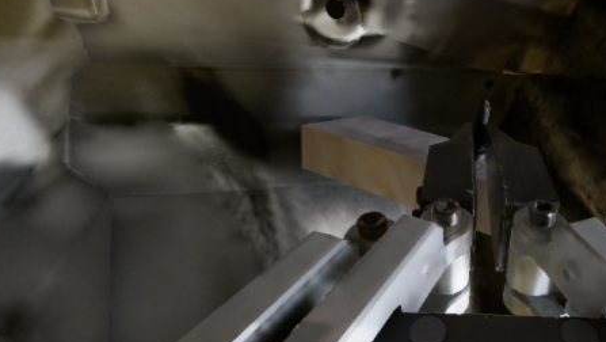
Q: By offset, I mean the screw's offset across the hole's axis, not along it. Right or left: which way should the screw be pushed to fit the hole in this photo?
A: It should be pushed to the left.

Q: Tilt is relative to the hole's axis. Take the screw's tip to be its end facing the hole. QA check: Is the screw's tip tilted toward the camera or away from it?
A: The tip is tilted 9° away from the camera.

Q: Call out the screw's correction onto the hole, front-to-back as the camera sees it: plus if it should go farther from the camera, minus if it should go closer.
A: +6.3 mm
